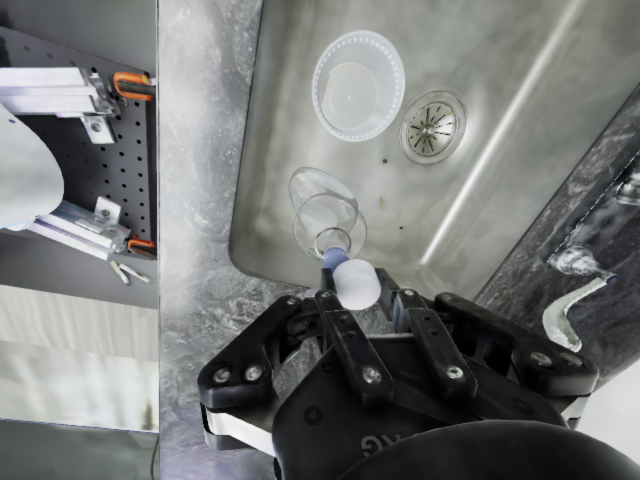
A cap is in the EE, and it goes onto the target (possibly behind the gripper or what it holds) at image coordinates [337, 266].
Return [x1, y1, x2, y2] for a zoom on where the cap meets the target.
[310, 210, 420, 320]
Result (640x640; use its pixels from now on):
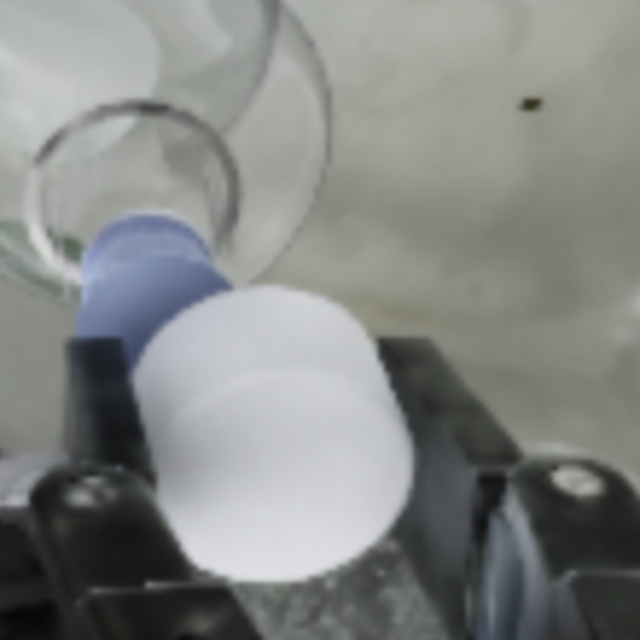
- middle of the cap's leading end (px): (254, 393)
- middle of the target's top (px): (158, 327)
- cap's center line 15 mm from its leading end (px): (277, 470)
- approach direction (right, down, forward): [-0.04, -0.45, 0.89]
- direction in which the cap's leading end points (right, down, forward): [-0.05, -0.46, 0.89]
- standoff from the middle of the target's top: 1.7 mm
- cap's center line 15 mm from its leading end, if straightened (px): (277, 469)
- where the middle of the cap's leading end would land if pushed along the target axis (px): (252, 385)
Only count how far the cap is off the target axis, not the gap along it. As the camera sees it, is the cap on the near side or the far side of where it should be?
the far side
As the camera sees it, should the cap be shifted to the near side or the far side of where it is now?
the near side
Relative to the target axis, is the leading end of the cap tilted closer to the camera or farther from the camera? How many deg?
closer, 1°
